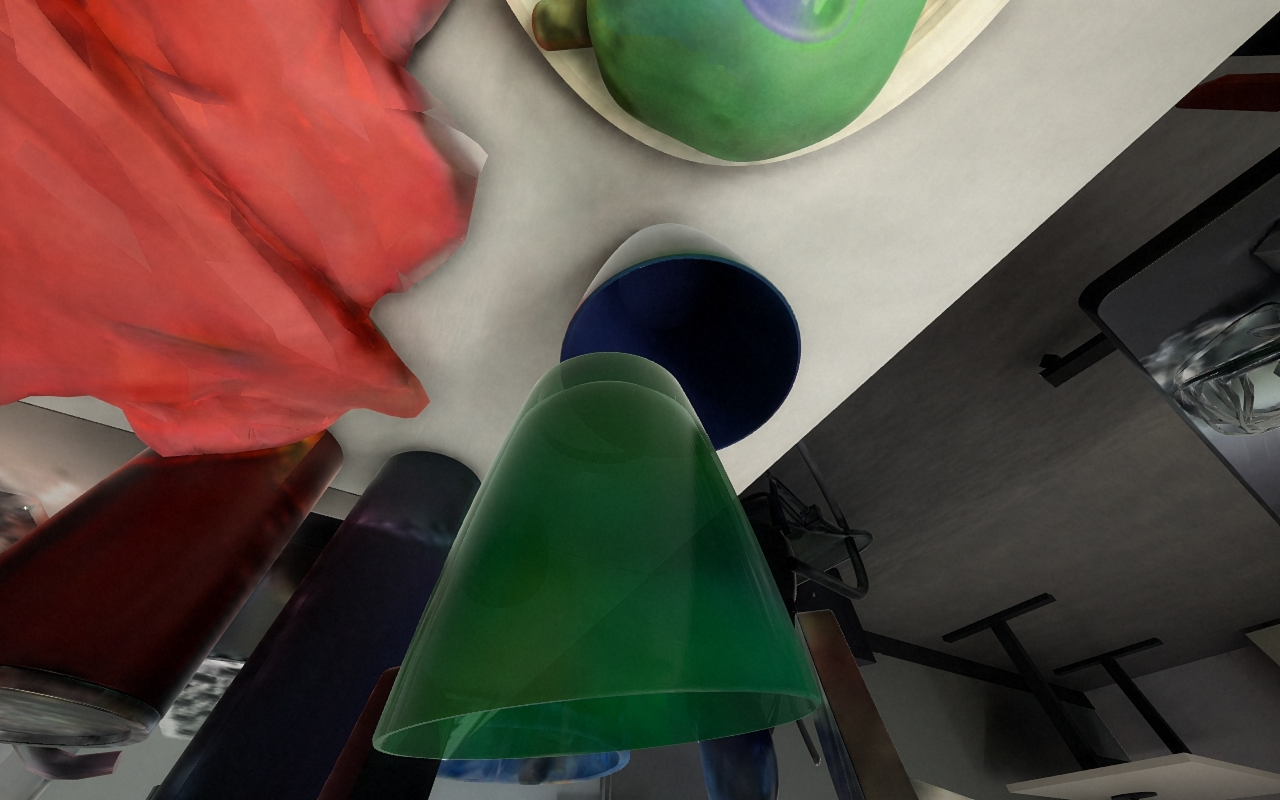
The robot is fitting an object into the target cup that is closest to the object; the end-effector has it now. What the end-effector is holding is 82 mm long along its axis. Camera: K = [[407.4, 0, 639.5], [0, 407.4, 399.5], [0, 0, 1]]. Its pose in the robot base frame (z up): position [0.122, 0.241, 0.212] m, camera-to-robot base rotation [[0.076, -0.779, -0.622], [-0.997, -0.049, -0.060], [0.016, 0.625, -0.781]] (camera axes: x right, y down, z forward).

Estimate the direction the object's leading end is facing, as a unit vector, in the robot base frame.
[0.12, 0.07, -0.99]
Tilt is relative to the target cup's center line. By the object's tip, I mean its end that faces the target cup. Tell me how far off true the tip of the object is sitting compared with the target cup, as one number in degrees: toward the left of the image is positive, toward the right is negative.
3°
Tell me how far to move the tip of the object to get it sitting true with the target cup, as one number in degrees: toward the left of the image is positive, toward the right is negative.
-3°
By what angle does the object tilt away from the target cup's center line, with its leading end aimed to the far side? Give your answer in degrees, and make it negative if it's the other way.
-7
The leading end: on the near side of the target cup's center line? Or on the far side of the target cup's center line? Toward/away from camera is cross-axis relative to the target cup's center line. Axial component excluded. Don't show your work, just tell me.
Far side
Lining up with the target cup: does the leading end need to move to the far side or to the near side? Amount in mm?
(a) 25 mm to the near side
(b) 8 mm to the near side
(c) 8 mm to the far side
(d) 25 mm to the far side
b
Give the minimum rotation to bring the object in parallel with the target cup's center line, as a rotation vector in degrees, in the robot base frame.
[-4, 7, 0]
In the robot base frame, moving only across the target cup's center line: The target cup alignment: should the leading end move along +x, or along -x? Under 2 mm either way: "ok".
+x
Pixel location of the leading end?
[607, 411]
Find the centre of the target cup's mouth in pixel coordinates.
[680, 373]
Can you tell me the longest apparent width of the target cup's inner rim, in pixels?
232
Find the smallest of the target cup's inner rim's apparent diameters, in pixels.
192
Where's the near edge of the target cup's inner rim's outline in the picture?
[683, 258]
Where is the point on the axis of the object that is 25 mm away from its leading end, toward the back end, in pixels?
[609, 475]
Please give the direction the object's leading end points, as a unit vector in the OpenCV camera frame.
[-0.08, -0.71, 0.70]
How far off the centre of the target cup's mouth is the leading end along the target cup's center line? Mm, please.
8 mm
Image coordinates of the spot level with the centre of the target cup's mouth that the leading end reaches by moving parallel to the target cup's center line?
[609, 395]
